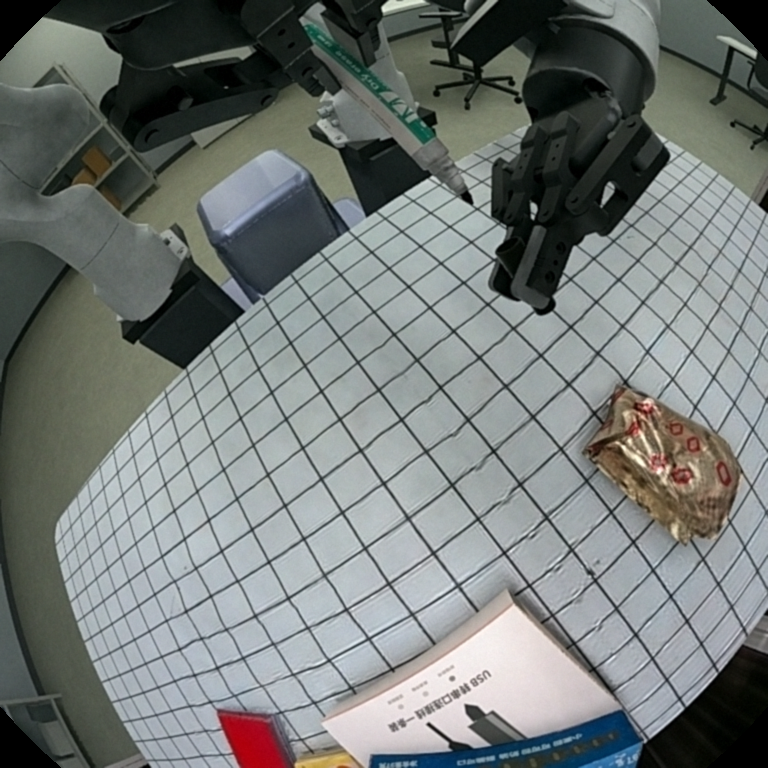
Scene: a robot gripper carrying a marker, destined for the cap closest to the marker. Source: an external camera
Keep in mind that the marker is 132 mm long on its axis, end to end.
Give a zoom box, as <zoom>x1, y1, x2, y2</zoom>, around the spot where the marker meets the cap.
<zoom>410, 140, 530, 260</zoom>
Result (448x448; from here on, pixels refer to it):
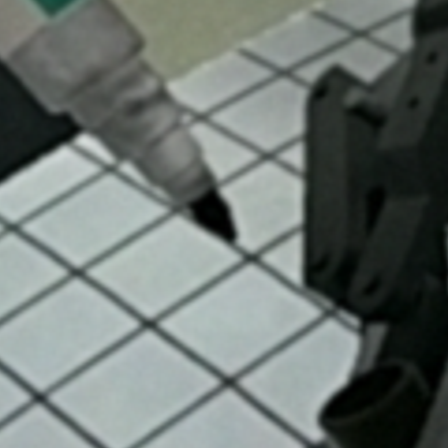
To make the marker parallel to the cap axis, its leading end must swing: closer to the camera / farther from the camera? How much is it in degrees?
2 degrees farther
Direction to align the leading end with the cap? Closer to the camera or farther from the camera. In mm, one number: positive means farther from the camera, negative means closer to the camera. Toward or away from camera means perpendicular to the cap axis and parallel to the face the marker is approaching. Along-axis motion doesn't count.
-2.0
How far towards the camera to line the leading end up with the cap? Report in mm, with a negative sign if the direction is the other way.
2.0
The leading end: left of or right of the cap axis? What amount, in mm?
2.4 mm left
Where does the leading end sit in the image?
[235, 240]
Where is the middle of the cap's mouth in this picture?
[363, 392]
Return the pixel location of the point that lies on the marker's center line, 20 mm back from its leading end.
[138, 122]
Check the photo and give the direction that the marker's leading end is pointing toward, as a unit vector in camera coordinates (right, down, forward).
[0.66, 0.65, 0.38]
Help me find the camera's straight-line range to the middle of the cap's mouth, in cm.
18.2 cm
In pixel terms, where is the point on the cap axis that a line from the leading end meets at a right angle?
[251, 232]
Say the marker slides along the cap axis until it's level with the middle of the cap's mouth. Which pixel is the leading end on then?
[346, 397]
